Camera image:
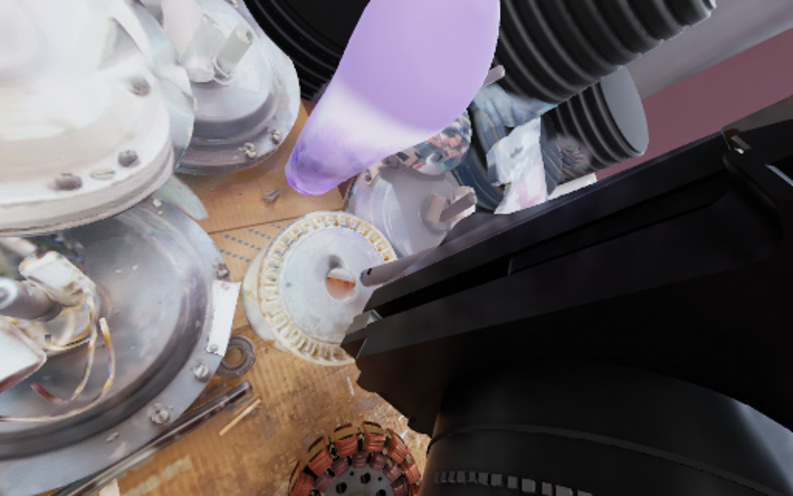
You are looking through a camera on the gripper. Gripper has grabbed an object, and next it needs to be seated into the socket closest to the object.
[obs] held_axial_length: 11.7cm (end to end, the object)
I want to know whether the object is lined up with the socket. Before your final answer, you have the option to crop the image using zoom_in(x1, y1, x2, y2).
zoom_in(270, 210, 430, 370)
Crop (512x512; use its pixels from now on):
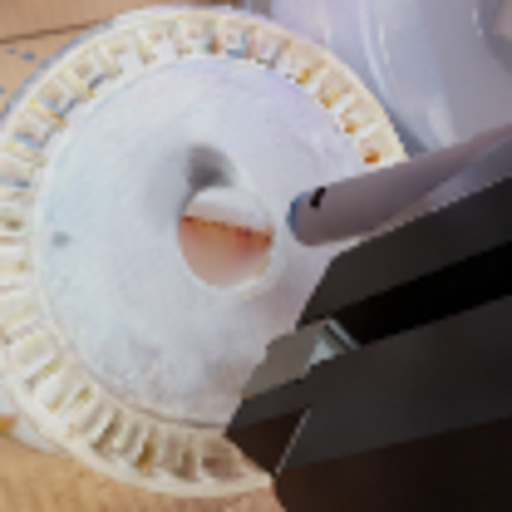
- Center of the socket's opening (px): [228, 237]
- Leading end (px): [312, 219]
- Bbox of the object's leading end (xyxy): [286, 190, 337, 248]
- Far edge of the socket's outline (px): [274, 226]
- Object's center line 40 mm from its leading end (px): [406, 194]
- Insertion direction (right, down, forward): [-0.56, 0.20, 0.80]
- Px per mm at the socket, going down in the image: 3.8
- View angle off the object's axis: 29.8°
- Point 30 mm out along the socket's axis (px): [281, 224]
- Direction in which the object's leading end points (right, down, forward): [-0.56, 0.21, 0.80]
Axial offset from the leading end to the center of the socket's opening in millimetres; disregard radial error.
Hard to tell at this size: probably 21 to 48 mm. A closer look would settle it.
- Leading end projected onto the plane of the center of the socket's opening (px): [254, 233]
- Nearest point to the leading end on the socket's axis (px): [284, 223]
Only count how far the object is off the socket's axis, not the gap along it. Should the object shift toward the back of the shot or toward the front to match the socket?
Toward the front
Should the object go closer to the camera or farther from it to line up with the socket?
Closer
